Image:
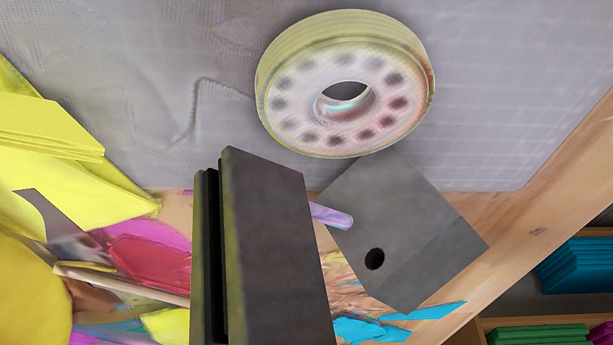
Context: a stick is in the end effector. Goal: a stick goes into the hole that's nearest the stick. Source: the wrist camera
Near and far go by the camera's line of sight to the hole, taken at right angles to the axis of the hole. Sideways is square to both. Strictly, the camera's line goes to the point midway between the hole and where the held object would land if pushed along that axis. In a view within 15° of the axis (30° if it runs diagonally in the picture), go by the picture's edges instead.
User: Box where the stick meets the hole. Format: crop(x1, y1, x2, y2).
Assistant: crop(290, 170, 410, 290)
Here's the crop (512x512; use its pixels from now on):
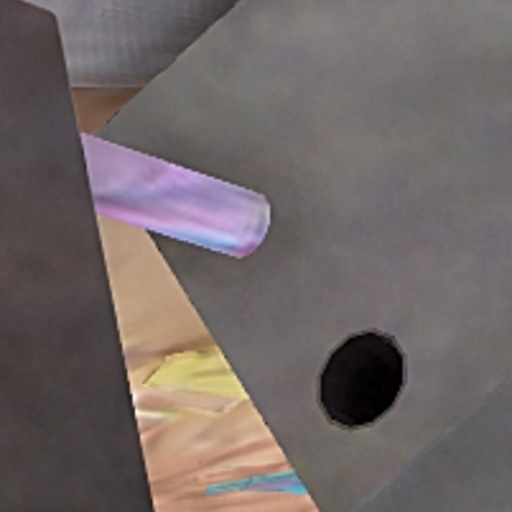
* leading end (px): (246, 225)
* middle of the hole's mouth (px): (361, 379)
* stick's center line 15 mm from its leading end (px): (124, 184)
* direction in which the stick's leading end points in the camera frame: [0.73, 0.29, 0.62]
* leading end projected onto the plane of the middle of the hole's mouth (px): (309, 270)
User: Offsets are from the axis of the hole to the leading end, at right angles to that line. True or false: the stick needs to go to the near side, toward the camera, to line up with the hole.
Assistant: True
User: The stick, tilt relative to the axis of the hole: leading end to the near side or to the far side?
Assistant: near side
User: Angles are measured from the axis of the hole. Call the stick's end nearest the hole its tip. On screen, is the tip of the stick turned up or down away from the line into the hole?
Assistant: up
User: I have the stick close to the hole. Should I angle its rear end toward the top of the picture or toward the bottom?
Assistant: Top
